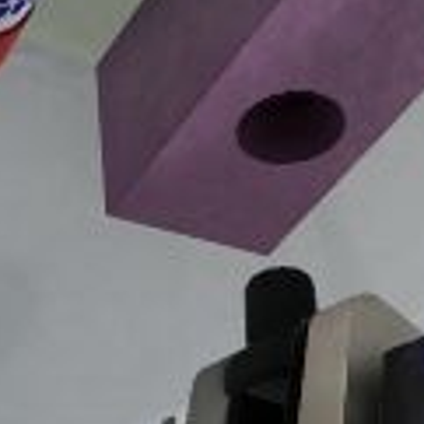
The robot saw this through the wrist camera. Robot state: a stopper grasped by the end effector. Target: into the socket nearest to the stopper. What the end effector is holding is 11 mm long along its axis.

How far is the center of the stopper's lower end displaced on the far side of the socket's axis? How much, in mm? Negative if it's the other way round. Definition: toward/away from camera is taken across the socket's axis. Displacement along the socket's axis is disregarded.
-3.7
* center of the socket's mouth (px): x=290, y=129
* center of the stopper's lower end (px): x=278, y=280
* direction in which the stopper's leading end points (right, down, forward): [-0.10, -0.78, 0.61]
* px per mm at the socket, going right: 10.0
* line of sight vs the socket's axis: 49.2°
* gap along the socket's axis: 19.9 mm
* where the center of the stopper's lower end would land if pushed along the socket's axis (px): x=248, y=111
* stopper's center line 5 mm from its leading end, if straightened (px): x=286, y=329
